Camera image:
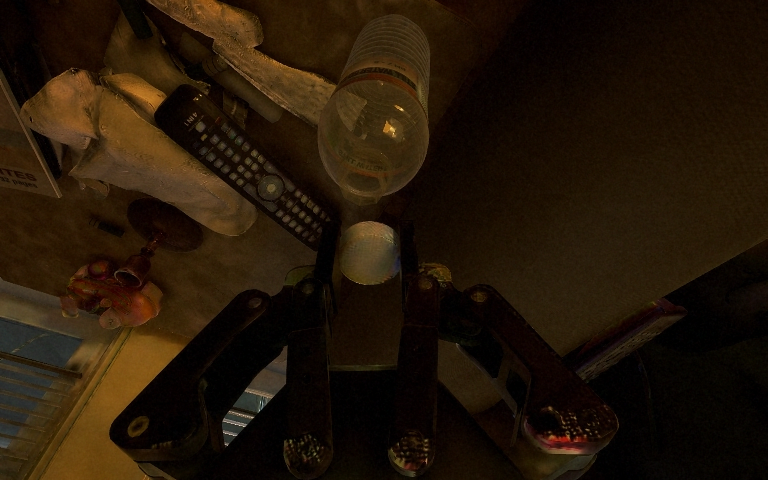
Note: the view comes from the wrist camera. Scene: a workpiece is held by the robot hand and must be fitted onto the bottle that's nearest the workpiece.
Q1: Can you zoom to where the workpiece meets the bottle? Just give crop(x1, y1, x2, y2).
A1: crop(270, 130, 440, 300)
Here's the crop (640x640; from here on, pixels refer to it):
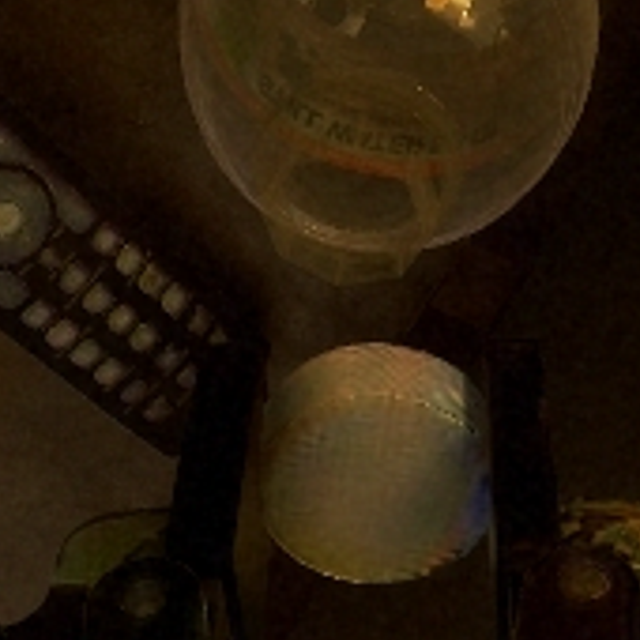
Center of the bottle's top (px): (345, 218)
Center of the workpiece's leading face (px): (377, 442)
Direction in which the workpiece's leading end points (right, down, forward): [-0.01, -0.59, 0.81]
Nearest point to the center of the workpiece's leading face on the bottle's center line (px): (305, 394)
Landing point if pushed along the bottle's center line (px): (408, 265)
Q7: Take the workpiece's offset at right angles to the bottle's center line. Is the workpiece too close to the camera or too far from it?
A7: Too far
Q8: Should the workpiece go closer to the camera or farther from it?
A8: Closer
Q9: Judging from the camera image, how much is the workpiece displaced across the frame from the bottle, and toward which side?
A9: 9.7 mm toward the right
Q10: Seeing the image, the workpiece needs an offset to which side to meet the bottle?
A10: The left
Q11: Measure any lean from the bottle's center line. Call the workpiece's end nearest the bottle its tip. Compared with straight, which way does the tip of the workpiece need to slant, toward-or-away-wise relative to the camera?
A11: Toward the camera
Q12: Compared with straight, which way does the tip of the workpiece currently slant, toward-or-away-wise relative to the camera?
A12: Away from the camera
